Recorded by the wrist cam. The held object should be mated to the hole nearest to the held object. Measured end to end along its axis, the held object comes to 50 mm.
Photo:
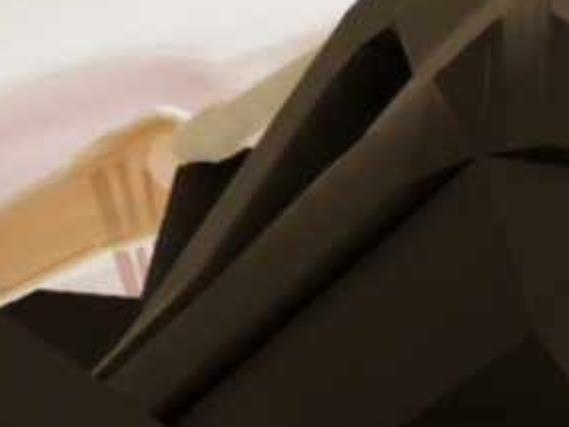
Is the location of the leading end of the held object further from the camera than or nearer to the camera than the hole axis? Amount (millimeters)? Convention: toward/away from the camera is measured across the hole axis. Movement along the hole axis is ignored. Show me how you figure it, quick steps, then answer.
Leading end at (192, 147), hole at (173, 163)
Gap along the axis ≈ 0.3 mm
Pushed straight in, it lands at (189, 149)
Its miss has a component of 21.6 px further from the camera
Scale that way ≈ 10.35 px/mm
Offset = 21.6 / 10.35 = 2.1 mm
Final answer: Further, 2.1 mm
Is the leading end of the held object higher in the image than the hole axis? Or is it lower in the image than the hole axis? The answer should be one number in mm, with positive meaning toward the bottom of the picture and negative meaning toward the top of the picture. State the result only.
-0.3
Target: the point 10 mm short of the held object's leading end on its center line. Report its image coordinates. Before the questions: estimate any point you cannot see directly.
(262, 104)
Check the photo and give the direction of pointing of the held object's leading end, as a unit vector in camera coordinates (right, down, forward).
[-0.54, 0.45, 0.71]
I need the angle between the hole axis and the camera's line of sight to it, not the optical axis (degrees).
37°
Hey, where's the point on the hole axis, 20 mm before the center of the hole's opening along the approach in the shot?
(318, 71)
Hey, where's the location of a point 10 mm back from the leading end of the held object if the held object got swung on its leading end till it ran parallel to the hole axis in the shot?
(262, 103)
